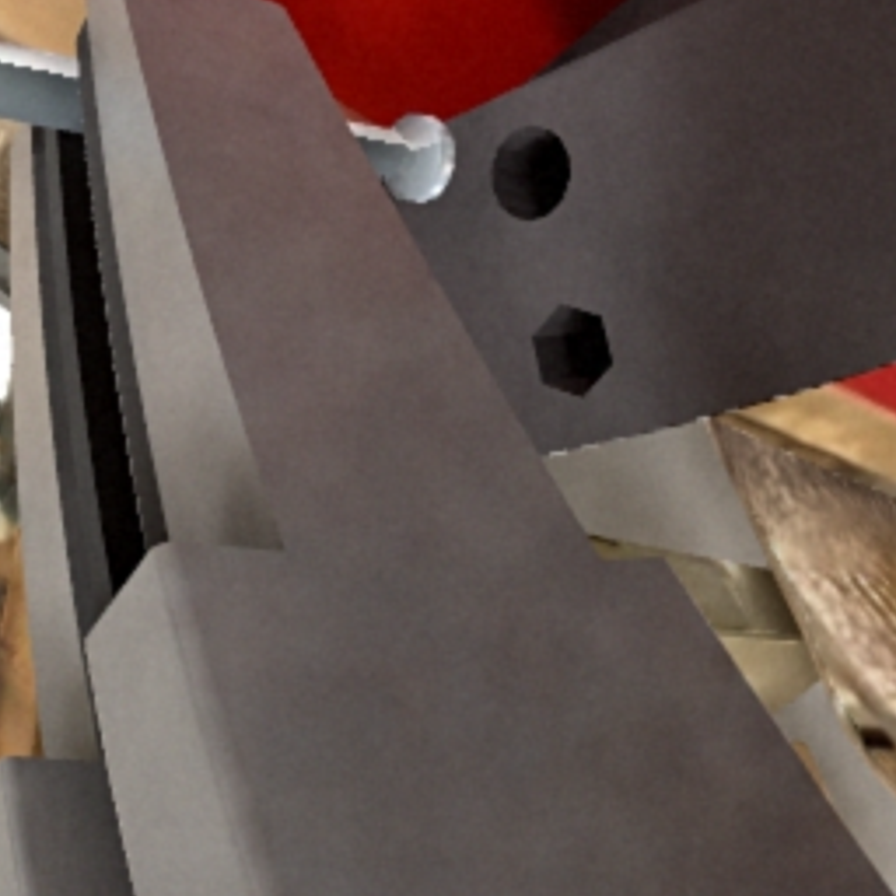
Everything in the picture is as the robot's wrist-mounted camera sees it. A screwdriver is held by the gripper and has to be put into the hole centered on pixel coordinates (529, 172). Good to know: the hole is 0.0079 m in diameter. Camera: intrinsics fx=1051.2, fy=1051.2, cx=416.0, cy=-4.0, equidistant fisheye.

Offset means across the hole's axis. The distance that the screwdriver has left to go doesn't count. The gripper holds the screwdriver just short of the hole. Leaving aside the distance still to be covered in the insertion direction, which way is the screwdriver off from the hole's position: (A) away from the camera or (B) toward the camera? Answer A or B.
A
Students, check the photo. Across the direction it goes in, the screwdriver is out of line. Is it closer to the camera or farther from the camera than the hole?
Farther
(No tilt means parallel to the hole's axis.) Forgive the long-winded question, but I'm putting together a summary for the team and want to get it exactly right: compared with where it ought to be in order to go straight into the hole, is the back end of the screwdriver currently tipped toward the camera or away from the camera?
Away
